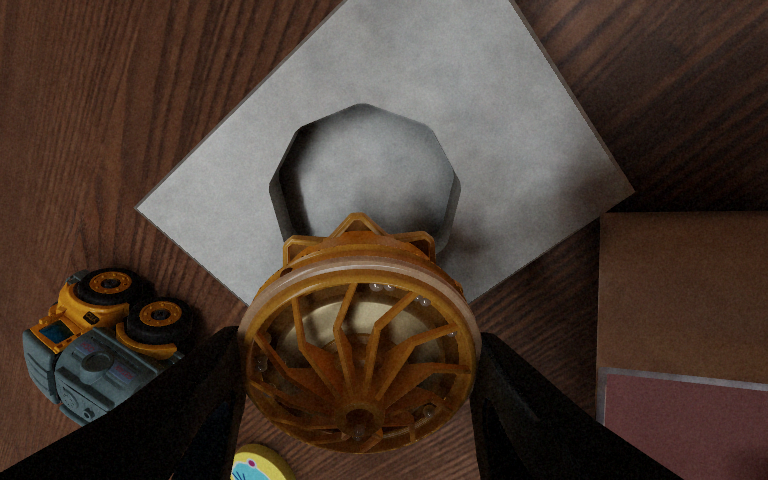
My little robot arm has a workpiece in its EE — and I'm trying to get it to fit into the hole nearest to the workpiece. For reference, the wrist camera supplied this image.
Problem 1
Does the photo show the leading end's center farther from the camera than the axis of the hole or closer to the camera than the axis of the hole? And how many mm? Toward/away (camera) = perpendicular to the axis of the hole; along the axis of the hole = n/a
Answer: Farther, 20.9 mm
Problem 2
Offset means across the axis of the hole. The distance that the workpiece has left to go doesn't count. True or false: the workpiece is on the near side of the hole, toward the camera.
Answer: False
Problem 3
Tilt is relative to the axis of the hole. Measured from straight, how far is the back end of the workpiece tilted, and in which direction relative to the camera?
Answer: 3°, away from the camera
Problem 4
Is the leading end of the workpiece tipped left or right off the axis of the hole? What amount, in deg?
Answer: Left, 1°
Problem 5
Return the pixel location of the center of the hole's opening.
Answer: x=365, y=202
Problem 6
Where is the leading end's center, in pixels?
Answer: x=361, y=303
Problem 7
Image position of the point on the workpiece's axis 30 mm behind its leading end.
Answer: x=357, y=394
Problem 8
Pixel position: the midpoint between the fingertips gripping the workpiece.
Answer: x=361, y=353
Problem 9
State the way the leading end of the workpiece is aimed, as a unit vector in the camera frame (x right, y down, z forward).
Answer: [-0.02, -0.45, 0.89]
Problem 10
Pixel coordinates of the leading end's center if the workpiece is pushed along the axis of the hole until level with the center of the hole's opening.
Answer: x=363, y=271
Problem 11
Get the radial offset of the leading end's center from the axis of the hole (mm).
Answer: 21.0 mm
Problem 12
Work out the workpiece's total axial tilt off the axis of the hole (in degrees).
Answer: 3°
